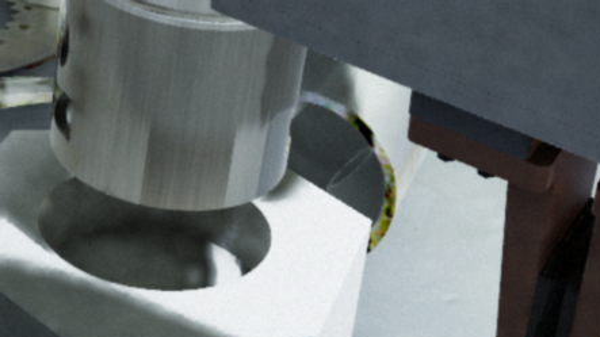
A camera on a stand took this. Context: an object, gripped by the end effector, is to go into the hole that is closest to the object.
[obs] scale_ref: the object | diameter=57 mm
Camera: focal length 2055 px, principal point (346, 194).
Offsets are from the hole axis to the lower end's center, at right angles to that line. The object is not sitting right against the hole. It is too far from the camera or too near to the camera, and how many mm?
Too near to the camera, by 3.2 mm.

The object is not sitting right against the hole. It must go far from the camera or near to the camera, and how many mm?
Far from the camera, by 3.2 mm.

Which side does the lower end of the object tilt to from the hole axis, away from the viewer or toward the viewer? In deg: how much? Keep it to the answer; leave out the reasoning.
0 degrees

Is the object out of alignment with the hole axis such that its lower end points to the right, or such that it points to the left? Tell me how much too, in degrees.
Left, 1 degree
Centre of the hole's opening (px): (155, 225)
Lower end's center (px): (169, 147)
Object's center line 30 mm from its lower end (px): (185, 37)
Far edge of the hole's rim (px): (162, 167)
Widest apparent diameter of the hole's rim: 235 px
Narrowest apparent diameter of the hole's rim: 123 px
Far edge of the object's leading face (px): (175, 92)
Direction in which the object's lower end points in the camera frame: [-0.17, 0.85, 0.50]
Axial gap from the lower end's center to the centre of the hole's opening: 24.2 mm
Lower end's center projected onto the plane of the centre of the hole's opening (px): (159, 232)
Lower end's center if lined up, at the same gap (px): (165, 141)
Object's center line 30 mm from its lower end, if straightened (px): (182, 37)
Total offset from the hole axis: 3.4 mm
